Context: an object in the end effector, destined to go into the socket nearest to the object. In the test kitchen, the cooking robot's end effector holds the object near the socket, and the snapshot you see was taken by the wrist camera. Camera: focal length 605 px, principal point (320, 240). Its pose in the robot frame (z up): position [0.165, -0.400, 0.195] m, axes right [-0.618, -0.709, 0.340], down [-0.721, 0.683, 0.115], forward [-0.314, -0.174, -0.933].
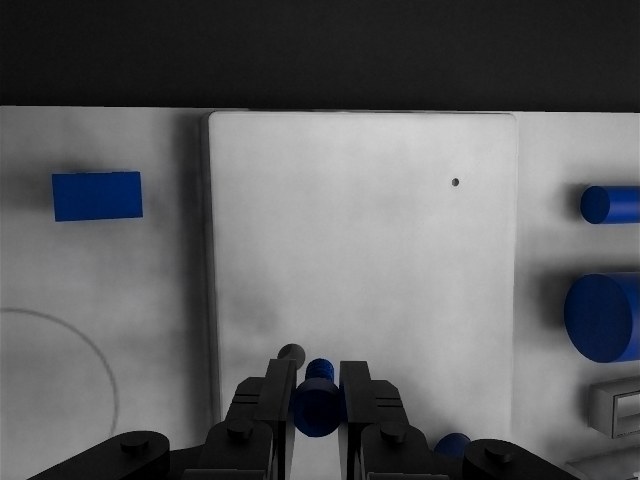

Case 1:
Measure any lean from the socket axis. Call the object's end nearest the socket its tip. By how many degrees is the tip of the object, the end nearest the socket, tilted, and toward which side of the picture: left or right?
22° to the right

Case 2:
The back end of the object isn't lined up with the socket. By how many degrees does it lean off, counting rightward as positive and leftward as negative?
-22°

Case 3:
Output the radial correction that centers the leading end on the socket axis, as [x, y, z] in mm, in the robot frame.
[2.9, 3.2, 0.0]

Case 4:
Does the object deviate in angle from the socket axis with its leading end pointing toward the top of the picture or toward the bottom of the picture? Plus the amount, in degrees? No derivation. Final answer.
2° up

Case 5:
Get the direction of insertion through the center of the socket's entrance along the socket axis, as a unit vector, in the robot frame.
[0.00, 0.00, -1.00]

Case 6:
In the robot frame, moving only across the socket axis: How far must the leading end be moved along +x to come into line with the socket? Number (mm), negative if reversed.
+3

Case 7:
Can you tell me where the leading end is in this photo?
(320, 371)

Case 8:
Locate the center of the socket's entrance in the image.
(291, 357)

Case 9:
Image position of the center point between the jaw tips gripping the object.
(316, 407)

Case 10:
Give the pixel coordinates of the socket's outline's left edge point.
(277, 359)

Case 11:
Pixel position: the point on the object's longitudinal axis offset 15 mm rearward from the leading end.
(318, 392)

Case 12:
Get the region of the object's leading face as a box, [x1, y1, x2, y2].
[305, 357, 334, 385]

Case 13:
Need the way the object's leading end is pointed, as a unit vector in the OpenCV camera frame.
[0.03, -0.16, 0.99]

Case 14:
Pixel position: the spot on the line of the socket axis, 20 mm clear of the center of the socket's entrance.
(312, 379)

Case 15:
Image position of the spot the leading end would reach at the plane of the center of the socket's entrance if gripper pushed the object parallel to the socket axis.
(304, 356)
